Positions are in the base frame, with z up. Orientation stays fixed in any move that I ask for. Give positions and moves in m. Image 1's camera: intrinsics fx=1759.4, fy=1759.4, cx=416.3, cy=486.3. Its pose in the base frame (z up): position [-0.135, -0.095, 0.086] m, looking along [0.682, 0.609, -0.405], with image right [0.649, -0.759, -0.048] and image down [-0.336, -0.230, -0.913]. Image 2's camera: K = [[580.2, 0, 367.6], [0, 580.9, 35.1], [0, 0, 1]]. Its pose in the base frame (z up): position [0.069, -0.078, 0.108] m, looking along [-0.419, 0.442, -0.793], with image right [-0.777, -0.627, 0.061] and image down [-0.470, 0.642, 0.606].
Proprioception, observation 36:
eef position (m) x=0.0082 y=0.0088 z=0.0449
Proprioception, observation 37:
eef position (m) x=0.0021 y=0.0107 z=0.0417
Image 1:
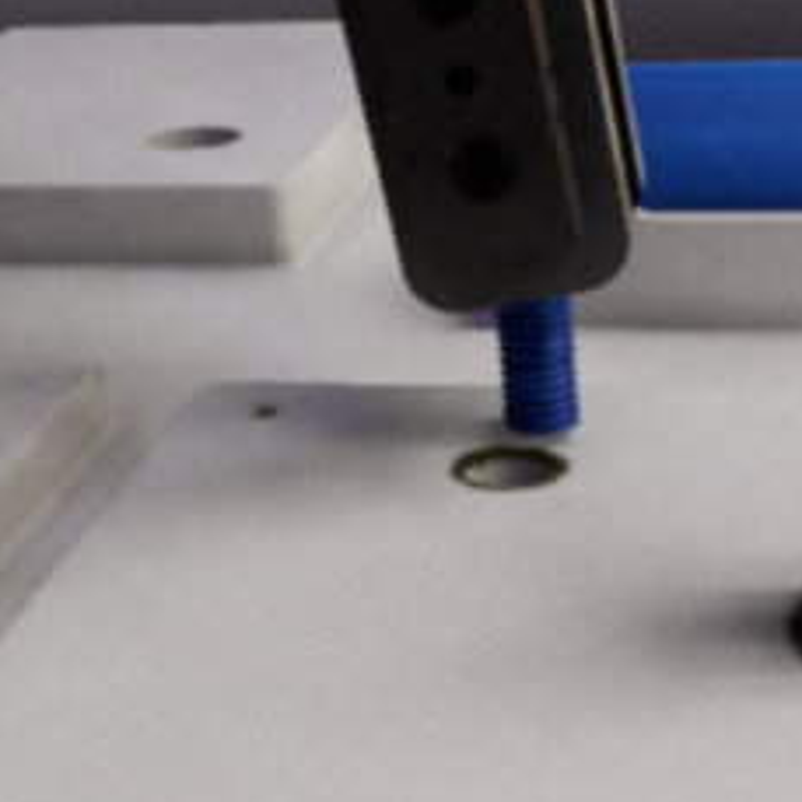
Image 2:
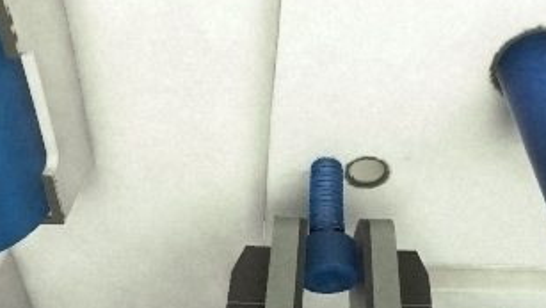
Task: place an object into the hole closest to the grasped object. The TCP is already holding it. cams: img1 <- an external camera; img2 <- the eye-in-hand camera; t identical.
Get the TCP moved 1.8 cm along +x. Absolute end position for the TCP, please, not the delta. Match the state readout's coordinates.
x=0.0201 y=0.0107 z=0.0417

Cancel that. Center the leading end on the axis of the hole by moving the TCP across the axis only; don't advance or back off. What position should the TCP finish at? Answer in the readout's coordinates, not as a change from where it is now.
x=-0.0077 y=0.0075 z=0.0417
